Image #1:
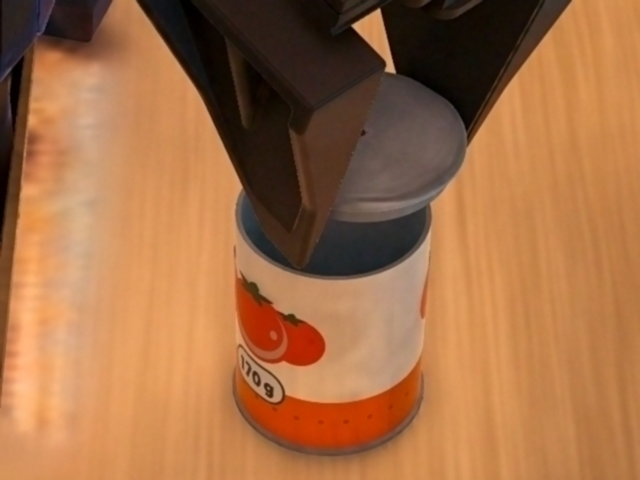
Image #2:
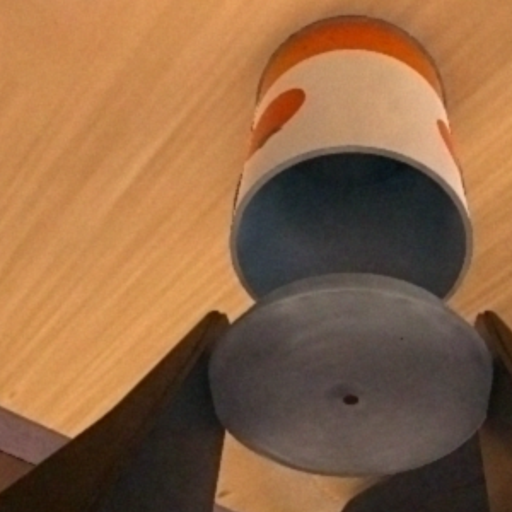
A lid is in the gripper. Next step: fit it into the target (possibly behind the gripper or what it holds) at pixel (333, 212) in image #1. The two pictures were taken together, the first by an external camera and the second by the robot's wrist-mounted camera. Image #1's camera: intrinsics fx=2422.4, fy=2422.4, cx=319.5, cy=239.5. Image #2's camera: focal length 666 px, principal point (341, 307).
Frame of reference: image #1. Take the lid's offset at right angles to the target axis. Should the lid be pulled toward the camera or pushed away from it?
pushed
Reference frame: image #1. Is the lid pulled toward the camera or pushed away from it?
pulled
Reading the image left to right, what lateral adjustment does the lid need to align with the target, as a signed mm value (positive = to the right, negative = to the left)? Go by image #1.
-5.4 mm
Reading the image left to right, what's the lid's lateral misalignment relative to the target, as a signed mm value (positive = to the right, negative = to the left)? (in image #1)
+5.4 mm
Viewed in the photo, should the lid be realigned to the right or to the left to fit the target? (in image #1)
Left
